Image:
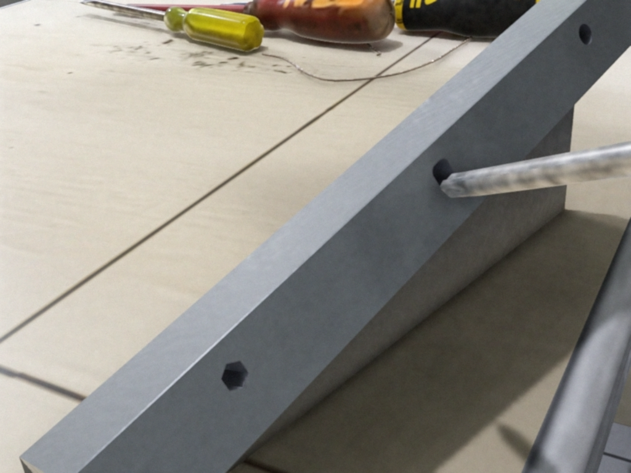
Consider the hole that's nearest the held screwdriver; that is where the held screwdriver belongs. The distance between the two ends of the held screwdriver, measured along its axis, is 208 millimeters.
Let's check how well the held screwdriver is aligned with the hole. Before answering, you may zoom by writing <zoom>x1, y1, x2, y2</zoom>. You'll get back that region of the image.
<zoom>380, 120, 530, 270</zoom>
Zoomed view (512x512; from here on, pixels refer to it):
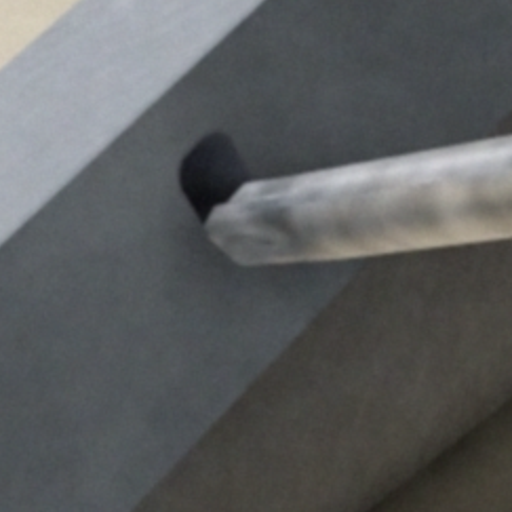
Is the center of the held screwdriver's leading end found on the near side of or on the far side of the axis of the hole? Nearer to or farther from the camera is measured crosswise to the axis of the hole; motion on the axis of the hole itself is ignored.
Near side
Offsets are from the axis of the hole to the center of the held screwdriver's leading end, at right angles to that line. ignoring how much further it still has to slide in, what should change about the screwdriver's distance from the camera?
make it farther
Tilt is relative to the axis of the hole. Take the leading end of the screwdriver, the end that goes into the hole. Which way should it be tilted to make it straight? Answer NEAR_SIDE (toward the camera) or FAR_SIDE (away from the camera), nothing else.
NEAR_SIDE
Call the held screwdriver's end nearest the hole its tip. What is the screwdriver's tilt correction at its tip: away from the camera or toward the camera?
The tip needs 15° toward the camera.
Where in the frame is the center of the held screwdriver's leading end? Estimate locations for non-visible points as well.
(212, 229)
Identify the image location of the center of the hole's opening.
(216, 180)
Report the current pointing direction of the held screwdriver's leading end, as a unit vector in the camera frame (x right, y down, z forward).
[-0.34, 0.02, 0.94]
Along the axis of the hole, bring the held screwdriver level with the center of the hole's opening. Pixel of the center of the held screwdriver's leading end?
(184, 234)
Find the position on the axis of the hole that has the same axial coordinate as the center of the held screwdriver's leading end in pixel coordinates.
(243, 175)
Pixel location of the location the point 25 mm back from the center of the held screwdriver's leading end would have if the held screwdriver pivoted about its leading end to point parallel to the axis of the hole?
(501, 179)
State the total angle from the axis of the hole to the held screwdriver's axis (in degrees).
15°
